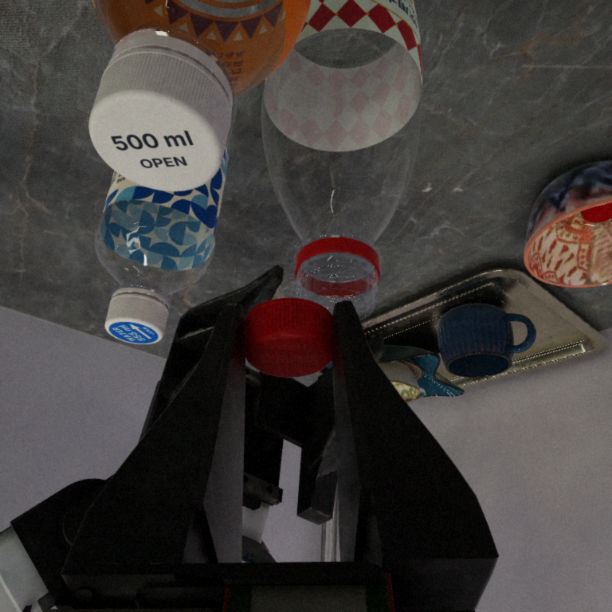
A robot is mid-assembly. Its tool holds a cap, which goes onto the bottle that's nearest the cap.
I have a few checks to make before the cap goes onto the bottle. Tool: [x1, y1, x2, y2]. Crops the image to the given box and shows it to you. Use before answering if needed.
[180, 190, 440, 450]
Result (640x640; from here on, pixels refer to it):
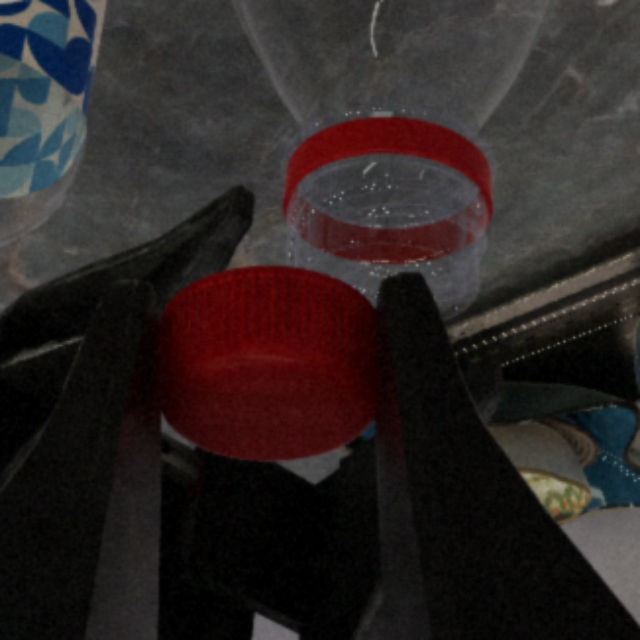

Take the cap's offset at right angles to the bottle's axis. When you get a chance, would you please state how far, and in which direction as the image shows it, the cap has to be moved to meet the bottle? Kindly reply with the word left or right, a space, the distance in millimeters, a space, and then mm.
right 14.6 mm

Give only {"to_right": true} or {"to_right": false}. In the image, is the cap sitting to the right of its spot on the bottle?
{"to_right": false}

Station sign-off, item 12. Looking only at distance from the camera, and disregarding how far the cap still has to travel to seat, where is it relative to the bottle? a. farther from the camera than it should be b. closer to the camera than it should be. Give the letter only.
a

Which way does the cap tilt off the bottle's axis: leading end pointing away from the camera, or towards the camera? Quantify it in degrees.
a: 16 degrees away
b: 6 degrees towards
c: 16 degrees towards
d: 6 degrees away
d

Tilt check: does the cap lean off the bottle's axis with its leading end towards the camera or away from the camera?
away

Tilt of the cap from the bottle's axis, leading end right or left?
left
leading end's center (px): (270, 330)
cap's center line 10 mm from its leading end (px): (269, 396)
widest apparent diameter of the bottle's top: 184 px
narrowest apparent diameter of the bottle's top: 91 px
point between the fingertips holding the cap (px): (272, 358)
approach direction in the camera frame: [0.05, -0.87, 0.49]
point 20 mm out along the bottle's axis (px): (381, 429)
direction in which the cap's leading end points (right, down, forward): [-0.01, -0.81, 0.58]
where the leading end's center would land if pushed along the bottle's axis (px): (273, 292)
